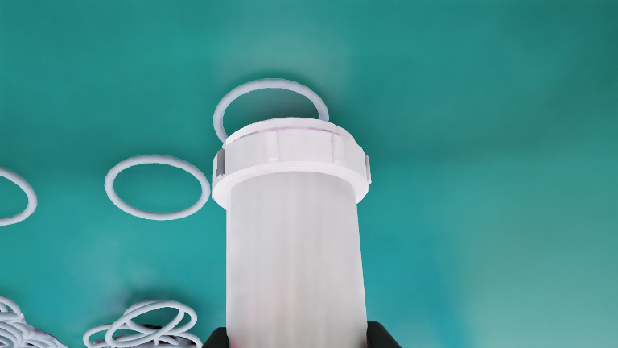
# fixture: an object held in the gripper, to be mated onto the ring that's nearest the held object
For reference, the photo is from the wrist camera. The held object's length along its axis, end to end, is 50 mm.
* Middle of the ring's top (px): (271, 125)
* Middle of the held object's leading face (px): (289, 147)
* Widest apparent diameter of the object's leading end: 134 px
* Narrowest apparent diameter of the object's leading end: 59 px
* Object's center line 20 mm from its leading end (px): (293, 244)
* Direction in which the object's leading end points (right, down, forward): [-0.05, -0.92, 0.40]
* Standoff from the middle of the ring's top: 8.1 mm
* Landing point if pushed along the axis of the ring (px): (287, 118)
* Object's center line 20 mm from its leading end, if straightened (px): (294, 232)
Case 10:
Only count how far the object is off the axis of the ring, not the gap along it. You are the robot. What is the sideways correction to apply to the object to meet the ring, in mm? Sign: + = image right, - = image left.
-3.4 mm
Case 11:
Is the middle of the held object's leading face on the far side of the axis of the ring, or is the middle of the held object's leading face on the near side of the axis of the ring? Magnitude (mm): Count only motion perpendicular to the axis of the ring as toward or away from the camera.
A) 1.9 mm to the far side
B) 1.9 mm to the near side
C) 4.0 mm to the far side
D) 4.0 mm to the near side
B
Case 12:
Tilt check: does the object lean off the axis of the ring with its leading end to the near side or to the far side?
Near side
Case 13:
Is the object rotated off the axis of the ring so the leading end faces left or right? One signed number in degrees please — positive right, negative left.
0.7
